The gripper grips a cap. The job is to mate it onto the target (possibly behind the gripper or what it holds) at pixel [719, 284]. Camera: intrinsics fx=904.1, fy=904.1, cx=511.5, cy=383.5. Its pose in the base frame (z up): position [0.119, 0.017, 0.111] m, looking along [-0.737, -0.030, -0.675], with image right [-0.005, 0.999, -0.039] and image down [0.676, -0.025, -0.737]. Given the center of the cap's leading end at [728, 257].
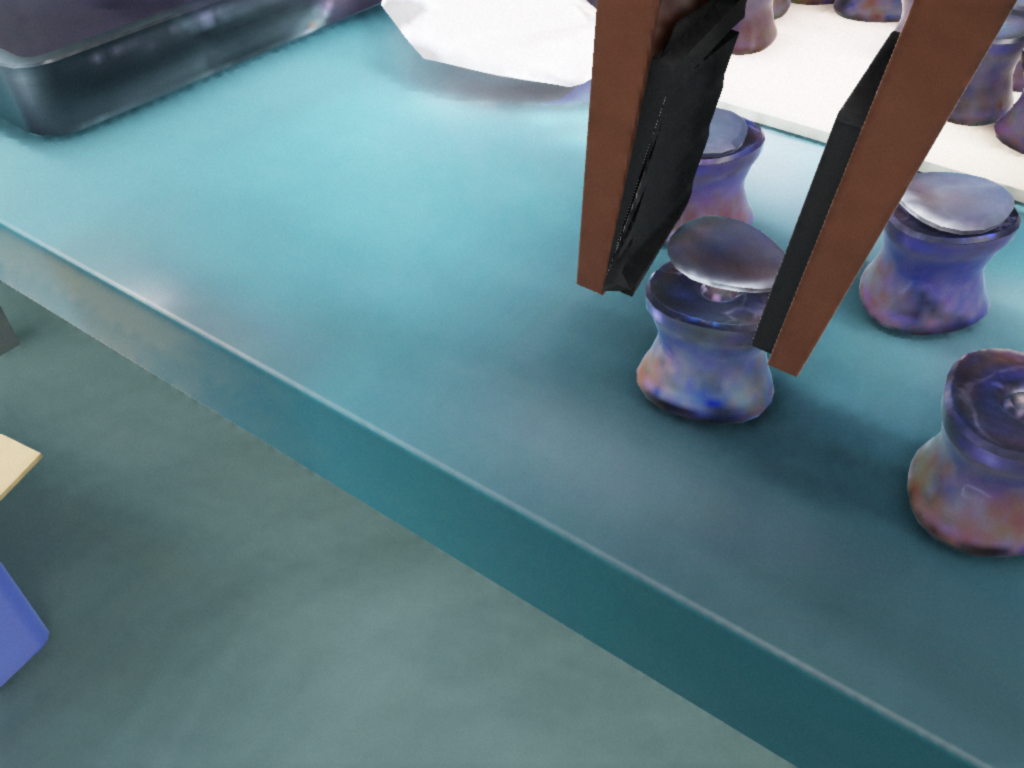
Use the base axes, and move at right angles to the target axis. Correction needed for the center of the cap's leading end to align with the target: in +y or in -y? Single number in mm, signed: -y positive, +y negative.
+0.7

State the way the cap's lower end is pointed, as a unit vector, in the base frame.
[-0.01, -0.16, -0.99]

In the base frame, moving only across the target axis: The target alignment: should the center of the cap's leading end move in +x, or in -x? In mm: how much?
0.0 mm

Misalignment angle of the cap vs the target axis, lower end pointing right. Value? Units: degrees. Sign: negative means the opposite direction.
-9

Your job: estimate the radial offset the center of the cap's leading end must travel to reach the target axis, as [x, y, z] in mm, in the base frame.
[0.0, -0.7, 0.0]

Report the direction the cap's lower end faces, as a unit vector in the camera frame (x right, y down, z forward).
[-0.12, 0.73, 0.68]

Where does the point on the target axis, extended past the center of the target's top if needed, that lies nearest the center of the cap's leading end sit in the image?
[723, 257]

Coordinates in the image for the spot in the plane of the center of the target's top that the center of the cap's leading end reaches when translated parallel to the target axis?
[724, 284]
